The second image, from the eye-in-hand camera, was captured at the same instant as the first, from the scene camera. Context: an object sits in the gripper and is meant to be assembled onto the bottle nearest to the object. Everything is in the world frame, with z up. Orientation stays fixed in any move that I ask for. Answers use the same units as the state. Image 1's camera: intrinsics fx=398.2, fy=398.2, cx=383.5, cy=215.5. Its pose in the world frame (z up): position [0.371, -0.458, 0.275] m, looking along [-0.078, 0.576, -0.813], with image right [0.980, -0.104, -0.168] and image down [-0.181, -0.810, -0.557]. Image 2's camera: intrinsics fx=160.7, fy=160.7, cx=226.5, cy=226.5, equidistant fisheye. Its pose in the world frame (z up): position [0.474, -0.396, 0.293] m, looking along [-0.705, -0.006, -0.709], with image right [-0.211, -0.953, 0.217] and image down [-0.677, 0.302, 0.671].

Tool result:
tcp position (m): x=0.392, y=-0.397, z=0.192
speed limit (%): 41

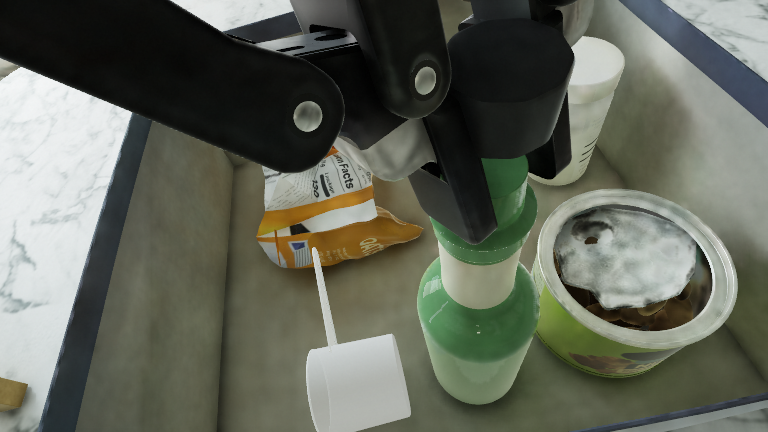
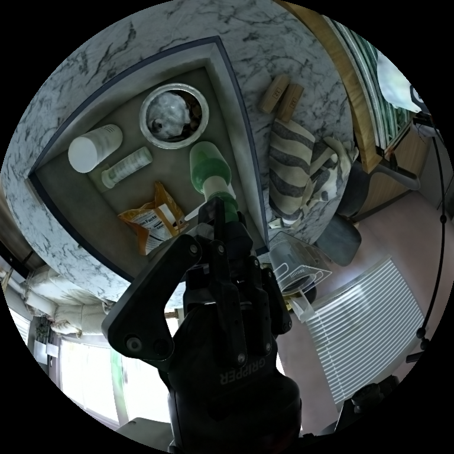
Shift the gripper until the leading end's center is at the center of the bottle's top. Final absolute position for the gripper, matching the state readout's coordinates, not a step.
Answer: x=0.390, y=-0.397, z=0.178
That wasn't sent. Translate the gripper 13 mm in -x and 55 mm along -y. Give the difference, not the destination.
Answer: x=-0.013, y=-0.055, z=0.000
